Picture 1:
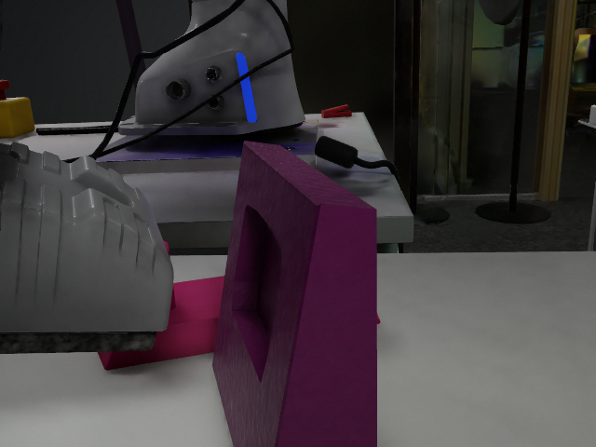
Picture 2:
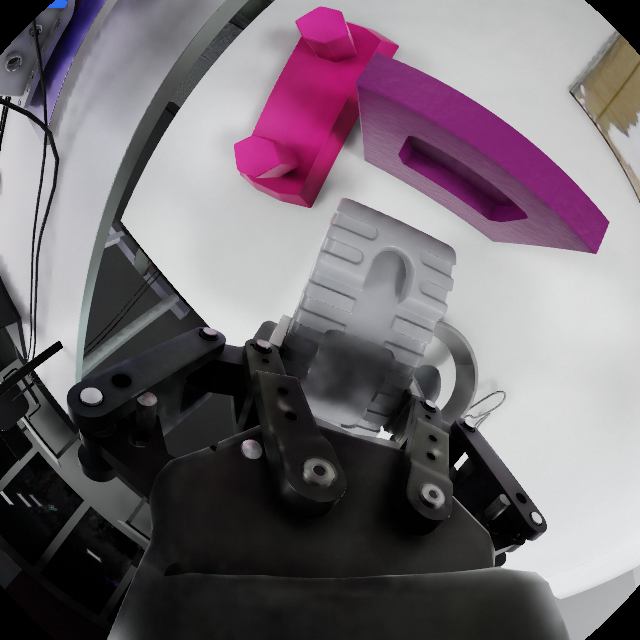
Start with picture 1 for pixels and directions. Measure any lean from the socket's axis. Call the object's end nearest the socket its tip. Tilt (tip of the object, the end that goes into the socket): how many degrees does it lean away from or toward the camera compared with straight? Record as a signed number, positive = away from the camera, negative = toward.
6.8°

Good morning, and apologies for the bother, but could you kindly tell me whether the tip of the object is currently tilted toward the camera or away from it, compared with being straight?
Away

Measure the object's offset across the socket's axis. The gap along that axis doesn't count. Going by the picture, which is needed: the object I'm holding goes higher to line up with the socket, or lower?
lower

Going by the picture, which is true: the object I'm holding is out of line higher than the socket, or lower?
higher

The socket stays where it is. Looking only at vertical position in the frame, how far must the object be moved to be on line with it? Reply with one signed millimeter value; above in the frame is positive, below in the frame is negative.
-6 mm

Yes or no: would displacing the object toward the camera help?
Yes

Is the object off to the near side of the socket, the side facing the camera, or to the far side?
far

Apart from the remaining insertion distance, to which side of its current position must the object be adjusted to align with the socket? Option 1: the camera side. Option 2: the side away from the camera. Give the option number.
1
